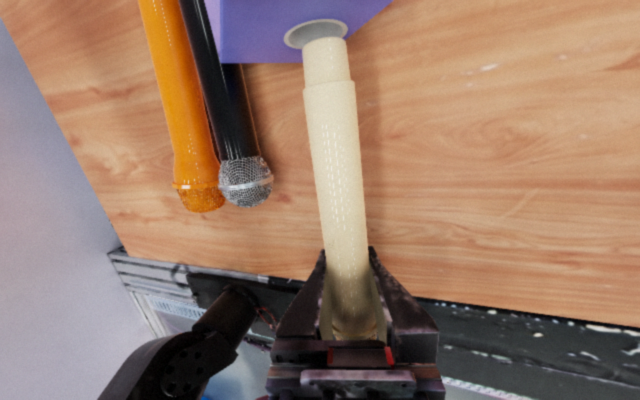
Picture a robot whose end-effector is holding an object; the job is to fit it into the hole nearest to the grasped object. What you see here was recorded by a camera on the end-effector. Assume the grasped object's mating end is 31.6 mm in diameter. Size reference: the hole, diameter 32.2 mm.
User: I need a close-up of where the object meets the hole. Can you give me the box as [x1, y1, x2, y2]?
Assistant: [140, 0, 400, 260]
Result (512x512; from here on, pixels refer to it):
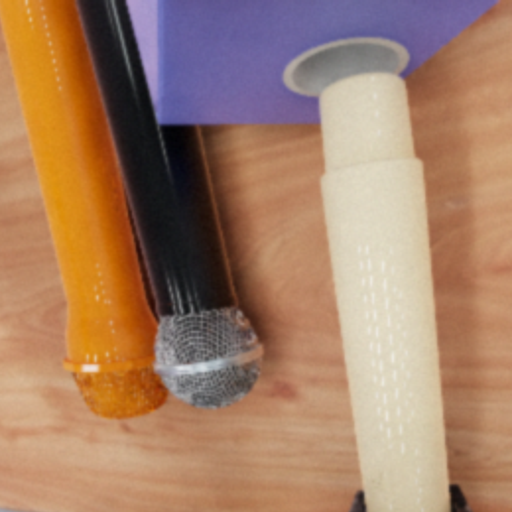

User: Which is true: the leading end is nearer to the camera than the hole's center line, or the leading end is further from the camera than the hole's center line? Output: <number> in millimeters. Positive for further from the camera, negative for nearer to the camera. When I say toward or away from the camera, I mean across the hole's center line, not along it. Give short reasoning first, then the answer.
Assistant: Leading end at (361, 90), hole at (345, 71)
Gap along the axis ≈ 7.3 mm
Pushed straight in, it lands at (358, 59)
Its miss has a component of 9.7 px nearer to the camera
Scale that way ≈ 1.53 px/mm
Offset = 9.7 / 1.53 = 6.3 mm
Final answer: -6.3

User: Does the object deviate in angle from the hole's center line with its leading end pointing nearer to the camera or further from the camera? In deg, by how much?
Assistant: 0°

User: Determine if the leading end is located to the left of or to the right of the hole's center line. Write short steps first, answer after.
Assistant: Leading end at (361, 90), hole at (345, 71)
Gap along the axis ≈ 7.3 mm
Pushed straight in, it lands at (358, 59)
Its miss has a component of 13.7 px to the right
Scale that way ≈ 3.47 px/mm
Offset = 13.7 / 3.47 = 3.9 mm
Final answer: right

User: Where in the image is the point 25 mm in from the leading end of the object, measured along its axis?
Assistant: (372, 186)

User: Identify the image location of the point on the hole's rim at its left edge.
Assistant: (292, 81)

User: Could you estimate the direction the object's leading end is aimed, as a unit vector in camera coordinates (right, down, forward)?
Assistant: [-0.14, -0.93, -0.34]

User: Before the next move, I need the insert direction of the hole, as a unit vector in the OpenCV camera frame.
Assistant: [-0.13, -0.93, -0.34]
